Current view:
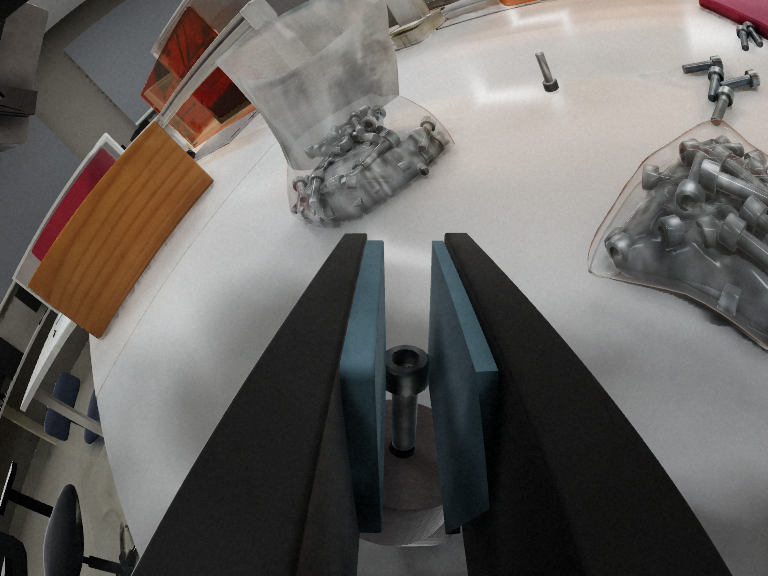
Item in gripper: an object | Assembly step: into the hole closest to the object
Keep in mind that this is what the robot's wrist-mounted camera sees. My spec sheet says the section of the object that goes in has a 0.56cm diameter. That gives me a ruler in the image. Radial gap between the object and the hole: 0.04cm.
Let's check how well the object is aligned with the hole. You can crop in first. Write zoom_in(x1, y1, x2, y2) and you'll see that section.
zoom_in(340, 350, 490, 500)
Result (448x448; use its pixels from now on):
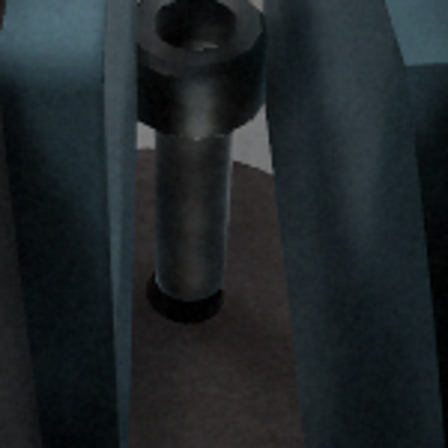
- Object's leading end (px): [189, 277]
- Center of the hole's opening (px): [184, 293]
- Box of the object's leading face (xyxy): [155, 252, 224, 304]
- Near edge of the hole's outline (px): [176, 322]
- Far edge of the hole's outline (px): [192, 265]
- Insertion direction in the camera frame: [-0.14, 0.88, 0.45]
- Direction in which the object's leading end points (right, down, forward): [0.02, 0.89, 0.45]
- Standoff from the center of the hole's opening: 2.3 mm
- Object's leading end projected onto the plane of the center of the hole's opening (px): [184, 295]
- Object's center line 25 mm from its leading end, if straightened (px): [255, 36]
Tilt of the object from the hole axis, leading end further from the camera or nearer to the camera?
Further
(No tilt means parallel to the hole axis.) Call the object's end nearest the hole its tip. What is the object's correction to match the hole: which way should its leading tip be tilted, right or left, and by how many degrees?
Left, 9 degrees
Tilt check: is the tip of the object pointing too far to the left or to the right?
right
